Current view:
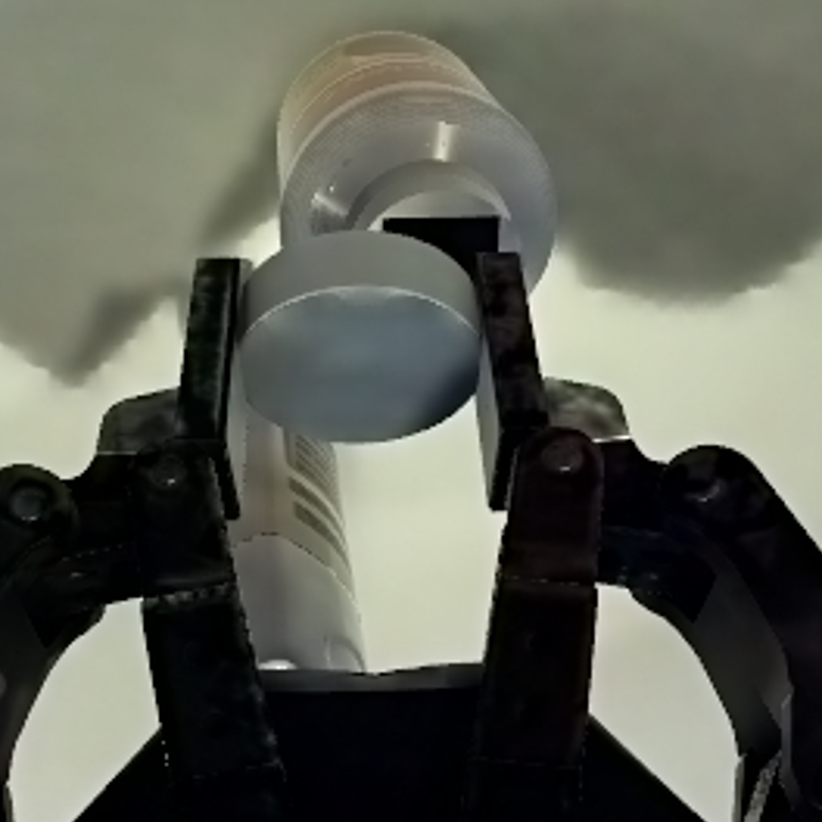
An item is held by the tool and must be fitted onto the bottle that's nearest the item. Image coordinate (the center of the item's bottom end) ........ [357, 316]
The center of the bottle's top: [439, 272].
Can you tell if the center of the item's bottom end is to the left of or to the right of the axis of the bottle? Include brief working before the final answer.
Leading end at [357, 316], bottle at [439, 272]
Gap along the axis ≈ 15.3 mm
Pushed straight on, it lands at [350, 279]
Its miss has a component of 87.3 px left
Scale that way ≈ 5.65 px/mm
Offset = 87.3 / 5.65 = 15.5 mm
=> Left
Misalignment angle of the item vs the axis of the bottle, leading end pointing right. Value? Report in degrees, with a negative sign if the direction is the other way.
+9
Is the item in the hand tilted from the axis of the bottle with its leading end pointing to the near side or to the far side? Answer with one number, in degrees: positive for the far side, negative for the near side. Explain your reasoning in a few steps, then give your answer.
Leading end at [357, 316]
10 mm back along its center line: [359, 363]
If it were straight, that would be at [363, 343]
The difference has a component of 20.4 px to the far side
At about 5.63 px/mm, that's 20.4 / 5.63 = 3.6 mm
Its back end leans asin(3.6 / 10) = 21° that way, so its leading end points to the near side
=> -21
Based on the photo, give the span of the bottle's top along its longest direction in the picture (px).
174 px
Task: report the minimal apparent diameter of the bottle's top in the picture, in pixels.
155 px
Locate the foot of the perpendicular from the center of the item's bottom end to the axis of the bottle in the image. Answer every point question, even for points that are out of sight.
[453, 308]
